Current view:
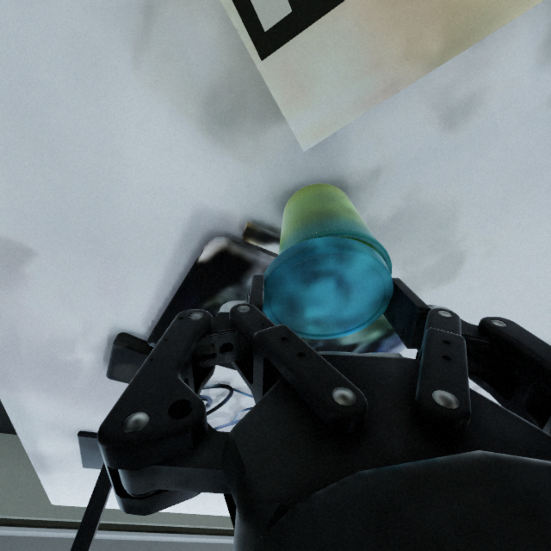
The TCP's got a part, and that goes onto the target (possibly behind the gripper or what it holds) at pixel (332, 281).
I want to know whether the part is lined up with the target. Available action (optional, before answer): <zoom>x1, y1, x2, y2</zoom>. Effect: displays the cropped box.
<zoom>160, 130, 410, 380</zoom>
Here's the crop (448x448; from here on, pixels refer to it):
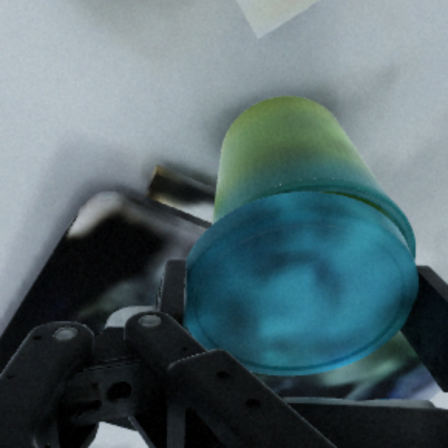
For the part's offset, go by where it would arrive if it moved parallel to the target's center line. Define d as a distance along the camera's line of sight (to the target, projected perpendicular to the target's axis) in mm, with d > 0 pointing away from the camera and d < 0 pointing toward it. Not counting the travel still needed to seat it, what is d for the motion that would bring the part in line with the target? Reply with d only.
-3.1
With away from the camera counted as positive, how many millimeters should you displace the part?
-3.1 mm
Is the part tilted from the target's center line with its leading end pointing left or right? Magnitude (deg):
1° right
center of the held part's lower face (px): [294, 284]
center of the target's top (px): [308, 271]
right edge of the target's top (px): [417, 250]
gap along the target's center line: 1.4 mm
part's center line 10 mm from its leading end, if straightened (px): [298, 307]
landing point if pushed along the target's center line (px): [293, 281]
